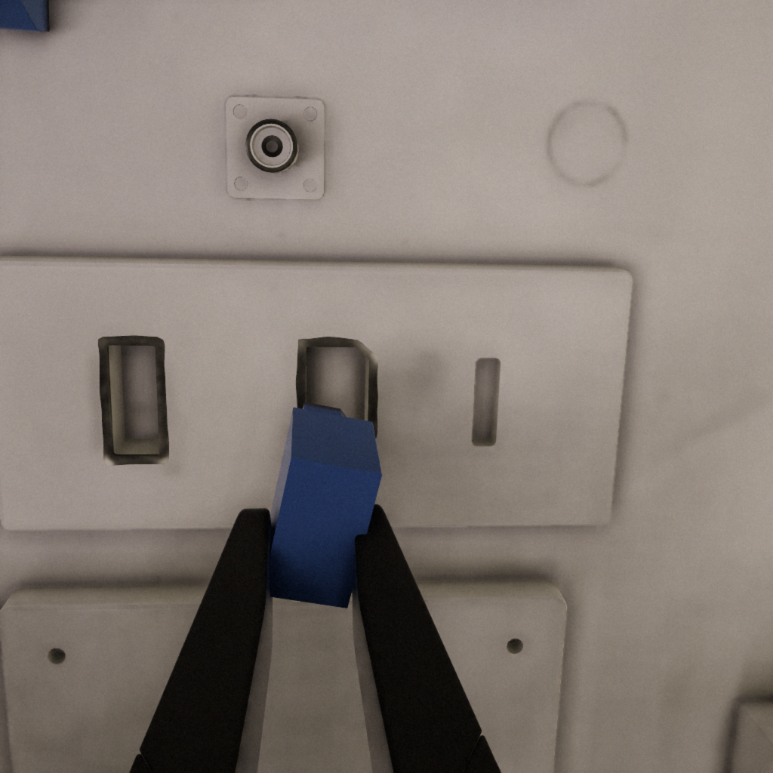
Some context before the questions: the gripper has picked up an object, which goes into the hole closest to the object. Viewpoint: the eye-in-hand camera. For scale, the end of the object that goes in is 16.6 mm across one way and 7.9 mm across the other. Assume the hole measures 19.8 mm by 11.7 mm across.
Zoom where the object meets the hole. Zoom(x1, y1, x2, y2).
zoom(170, 240, 490, 560)
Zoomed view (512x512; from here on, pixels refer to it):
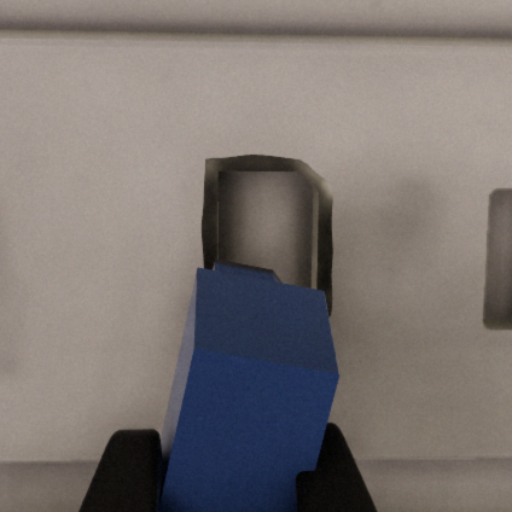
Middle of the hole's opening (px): (267, 255)
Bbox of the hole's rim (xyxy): [216, 170, 319, 337]
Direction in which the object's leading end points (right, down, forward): [-0.09, -0.35, 0.93]
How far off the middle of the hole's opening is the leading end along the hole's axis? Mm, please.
Can't tell exactly from nearly end-on: roughly 10 to 27 mm. A side view would settle it.
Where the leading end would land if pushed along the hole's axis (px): (236, 284)
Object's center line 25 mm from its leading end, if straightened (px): (239, 434)
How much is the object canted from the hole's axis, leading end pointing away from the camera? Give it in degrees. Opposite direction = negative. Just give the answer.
-7
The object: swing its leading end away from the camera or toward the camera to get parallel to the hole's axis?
Away
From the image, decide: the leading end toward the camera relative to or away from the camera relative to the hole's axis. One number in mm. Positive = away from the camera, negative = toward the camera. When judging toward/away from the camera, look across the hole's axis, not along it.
3
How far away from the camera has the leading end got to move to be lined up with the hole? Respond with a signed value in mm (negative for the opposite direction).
-3
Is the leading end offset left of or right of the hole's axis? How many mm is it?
Left, 4 mm
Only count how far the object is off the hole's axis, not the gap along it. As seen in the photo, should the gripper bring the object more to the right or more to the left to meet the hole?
It should bring it more to the right.
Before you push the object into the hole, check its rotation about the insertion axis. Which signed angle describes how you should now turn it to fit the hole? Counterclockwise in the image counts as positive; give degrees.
+11°
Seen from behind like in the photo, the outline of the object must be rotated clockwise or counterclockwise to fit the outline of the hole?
counterclockwise
